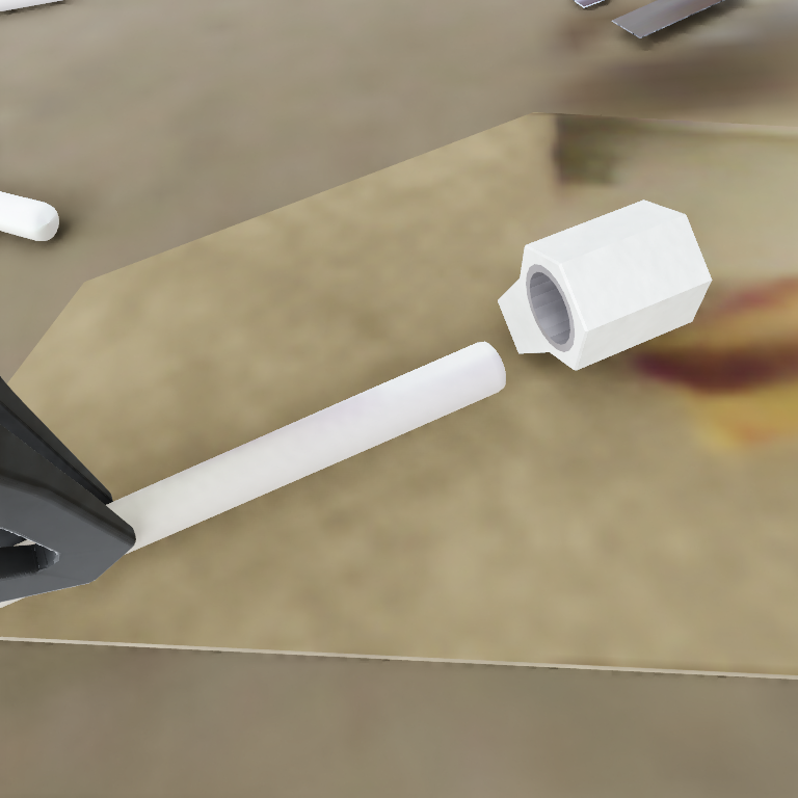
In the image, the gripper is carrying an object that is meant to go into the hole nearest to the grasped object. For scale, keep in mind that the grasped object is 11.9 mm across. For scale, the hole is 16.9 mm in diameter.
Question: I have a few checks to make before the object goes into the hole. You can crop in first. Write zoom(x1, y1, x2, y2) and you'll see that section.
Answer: zoom(250, 190, 580, 520)
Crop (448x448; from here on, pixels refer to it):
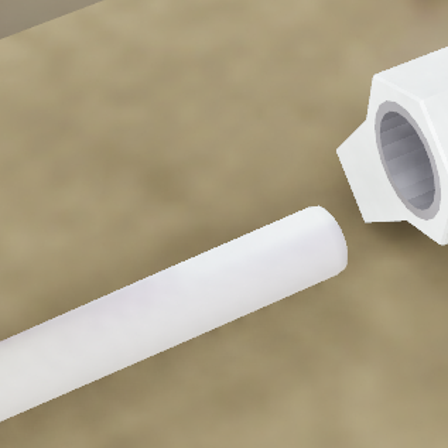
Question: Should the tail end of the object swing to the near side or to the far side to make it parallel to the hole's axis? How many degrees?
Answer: 0 deg
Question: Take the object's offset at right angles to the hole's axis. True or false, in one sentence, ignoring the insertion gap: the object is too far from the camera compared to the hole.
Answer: True, it is too far from the camera.
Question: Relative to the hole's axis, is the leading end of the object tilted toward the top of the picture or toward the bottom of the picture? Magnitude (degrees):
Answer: Up, 1 deg
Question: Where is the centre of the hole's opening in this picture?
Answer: [406, 161]
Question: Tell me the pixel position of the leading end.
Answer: [334, 235]
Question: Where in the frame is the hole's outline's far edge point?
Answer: [388, 169]
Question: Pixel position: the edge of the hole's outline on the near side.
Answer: [426, 151]
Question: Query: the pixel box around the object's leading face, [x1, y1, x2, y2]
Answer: [317, 203, 352, 267]
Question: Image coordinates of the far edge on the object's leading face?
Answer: [324, 239]
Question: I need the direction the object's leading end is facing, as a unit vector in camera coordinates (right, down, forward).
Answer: [0.90, -0.39, 0.18]
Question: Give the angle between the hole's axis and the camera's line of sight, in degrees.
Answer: 67 deg
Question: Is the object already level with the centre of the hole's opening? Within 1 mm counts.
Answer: No
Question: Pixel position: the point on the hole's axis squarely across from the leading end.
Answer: [325, 193]
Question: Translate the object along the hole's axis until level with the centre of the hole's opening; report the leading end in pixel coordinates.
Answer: [414, 203]
